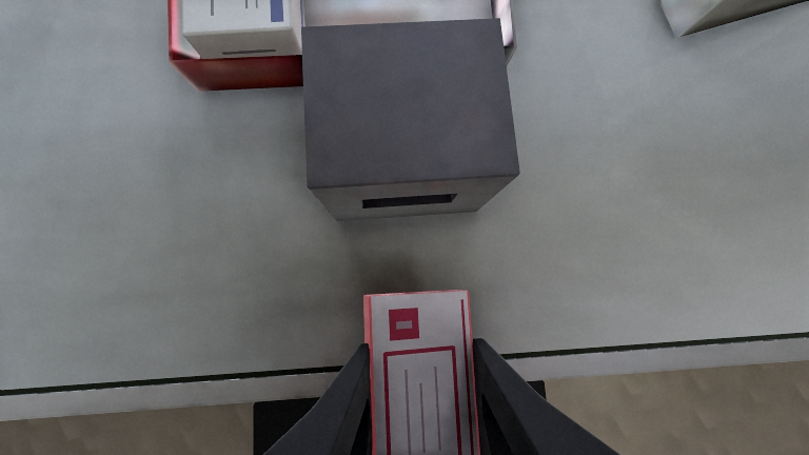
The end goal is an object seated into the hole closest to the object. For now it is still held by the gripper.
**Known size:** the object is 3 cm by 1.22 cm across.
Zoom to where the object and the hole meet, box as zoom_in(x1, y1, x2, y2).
zoom_in(200, 15, 640, 455)
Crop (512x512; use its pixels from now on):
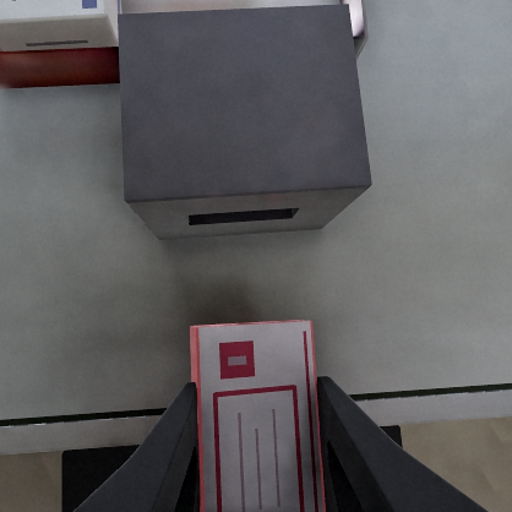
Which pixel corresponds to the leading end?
(249, 323)
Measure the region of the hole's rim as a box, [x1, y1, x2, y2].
[185, 207, 300, 225]
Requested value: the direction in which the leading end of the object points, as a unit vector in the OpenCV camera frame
[-0.05, -0.99, 0.14]
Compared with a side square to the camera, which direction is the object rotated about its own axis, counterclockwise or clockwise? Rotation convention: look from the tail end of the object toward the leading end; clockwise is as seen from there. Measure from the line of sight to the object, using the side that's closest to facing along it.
clockwise
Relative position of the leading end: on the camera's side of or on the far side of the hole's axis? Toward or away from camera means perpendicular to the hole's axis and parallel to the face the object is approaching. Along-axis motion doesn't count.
camera's side
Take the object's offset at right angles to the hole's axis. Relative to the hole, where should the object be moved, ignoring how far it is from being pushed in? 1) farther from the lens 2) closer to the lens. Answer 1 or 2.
1
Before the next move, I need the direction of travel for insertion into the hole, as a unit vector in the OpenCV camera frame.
[-0.08, -0.99, 0.15]
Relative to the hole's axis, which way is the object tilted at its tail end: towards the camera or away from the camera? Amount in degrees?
away, 1°
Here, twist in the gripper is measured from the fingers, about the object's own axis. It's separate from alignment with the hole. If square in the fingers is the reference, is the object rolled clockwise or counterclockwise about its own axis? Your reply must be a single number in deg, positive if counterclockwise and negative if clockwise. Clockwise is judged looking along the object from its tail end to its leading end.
-15
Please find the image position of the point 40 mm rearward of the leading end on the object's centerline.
(258, 486)
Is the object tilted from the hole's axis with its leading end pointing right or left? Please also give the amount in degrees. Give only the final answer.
right, 2°
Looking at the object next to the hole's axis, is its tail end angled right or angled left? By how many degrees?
left, 2°
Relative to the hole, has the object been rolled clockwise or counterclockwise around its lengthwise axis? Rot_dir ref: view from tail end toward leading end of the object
clockwise
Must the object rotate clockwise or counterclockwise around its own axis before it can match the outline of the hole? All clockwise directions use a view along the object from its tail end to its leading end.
counterclockwise
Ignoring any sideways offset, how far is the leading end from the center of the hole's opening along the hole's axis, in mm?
30 mm
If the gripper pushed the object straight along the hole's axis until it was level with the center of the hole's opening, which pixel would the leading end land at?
(241, 211)
